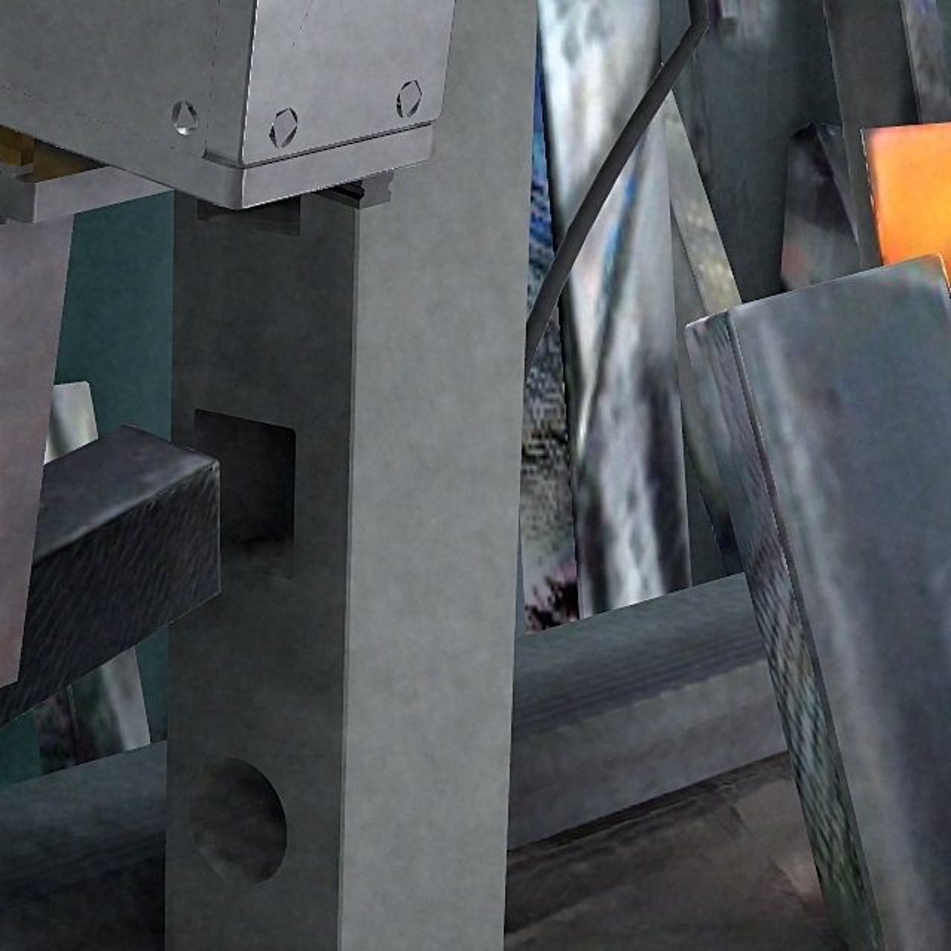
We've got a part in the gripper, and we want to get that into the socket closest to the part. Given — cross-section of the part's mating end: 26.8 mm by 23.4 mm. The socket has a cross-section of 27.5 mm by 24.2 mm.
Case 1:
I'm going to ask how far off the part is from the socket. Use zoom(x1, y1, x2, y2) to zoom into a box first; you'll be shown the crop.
zoom(0, 250, 400, 650)
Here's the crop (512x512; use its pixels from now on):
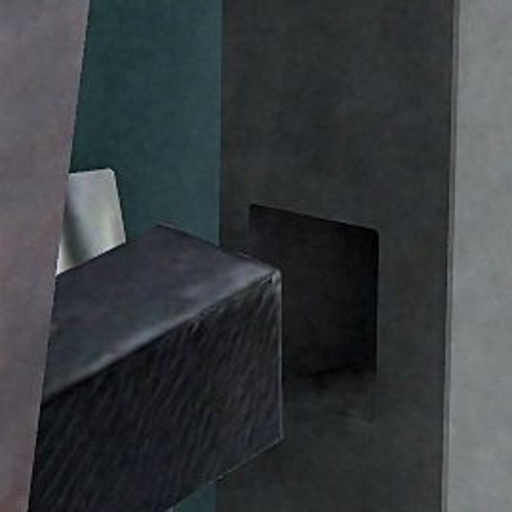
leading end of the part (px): [225, 329]
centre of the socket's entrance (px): [311, 312]
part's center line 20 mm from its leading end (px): [123, 385]
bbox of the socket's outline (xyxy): [246, 202, 379, 423]
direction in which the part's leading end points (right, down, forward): [0.62, -0.37, 0.69]
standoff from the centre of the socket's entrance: 17.7 mm
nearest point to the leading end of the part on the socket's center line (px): [225, 334]
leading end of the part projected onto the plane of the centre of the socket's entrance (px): [311, 307]
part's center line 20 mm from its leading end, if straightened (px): [122, 355]

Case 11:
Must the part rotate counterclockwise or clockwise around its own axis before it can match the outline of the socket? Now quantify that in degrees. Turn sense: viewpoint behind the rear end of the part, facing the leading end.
10° counterclockwise

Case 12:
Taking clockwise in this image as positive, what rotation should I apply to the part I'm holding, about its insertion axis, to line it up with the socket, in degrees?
-10°

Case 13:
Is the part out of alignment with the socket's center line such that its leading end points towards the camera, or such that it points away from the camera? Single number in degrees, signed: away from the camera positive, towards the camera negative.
-5

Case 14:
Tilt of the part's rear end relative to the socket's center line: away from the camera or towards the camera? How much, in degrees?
5° away

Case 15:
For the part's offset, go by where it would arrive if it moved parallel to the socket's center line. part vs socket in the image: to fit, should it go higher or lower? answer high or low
low

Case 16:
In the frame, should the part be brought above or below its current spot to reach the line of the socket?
Below

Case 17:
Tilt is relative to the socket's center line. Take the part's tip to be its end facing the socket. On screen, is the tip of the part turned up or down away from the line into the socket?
up

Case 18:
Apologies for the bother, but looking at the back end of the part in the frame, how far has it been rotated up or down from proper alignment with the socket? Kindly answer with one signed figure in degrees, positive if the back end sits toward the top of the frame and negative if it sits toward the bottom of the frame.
-11°
